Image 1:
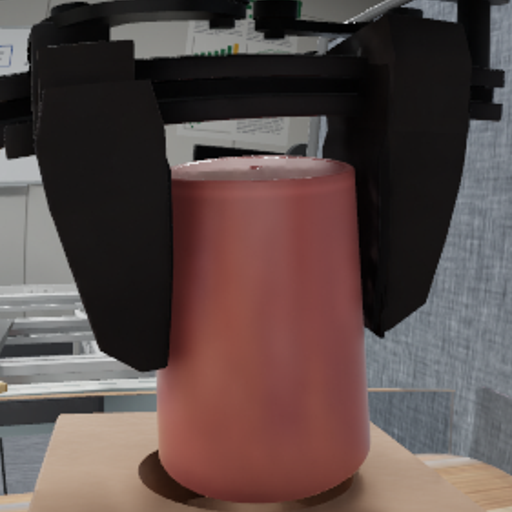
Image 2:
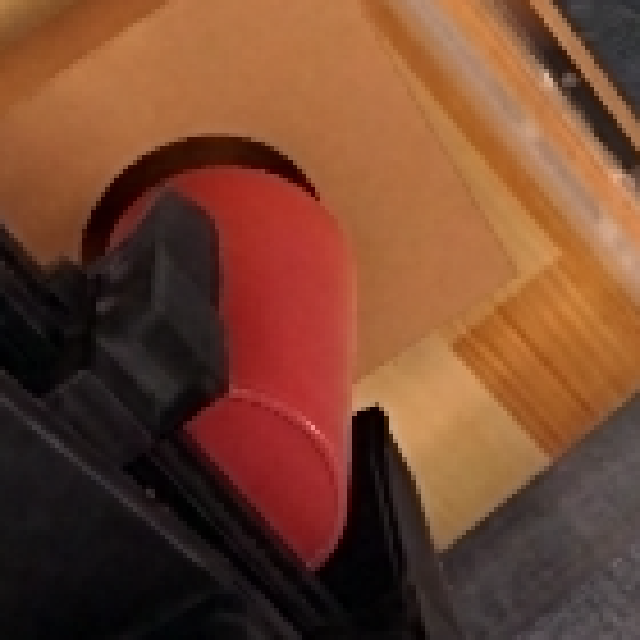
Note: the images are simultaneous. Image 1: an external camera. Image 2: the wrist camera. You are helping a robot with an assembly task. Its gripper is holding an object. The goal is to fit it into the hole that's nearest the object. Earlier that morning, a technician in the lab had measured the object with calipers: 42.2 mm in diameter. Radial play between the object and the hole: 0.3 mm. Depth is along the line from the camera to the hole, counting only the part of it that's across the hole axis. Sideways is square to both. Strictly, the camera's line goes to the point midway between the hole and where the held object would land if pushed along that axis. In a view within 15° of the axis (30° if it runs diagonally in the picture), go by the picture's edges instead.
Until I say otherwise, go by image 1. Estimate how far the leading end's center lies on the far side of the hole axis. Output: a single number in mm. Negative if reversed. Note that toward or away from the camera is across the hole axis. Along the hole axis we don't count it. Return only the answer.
1.6
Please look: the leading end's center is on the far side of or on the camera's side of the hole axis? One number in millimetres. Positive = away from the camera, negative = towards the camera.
1.6
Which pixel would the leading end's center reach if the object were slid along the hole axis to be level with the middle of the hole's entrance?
(263, 466)
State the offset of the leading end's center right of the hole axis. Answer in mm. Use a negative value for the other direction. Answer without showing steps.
3.4
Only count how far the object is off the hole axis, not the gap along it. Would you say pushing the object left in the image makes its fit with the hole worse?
No
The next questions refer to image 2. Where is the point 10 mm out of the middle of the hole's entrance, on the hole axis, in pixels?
(219, 281)
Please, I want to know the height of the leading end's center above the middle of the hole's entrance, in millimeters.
5.8 mm
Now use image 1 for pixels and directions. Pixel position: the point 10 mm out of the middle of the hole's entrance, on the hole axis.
(247, 420)
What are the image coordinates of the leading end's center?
(264, 439)
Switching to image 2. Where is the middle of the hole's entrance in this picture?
(205, 252)
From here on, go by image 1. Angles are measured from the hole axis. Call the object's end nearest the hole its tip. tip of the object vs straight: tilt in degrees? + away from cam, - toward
+14°
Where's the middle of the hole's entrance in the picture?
(245, 468)
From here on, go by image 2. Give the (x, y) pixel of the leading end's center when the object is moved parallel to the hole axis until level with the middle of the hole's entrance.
(220, 265)
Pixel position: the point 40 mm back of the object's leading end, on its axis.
(220, 434)
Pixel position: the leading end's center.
(228, 282)
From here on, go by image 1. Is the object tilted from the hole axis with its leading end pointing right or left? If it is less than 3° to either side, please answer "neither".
right
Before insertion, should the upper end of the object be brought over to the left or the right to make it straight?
right
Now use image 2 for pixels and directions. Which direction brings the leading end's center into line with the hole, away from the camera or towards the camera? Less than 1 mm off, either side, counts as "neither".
towards
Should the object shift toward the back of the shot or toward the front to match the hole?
Toward the front
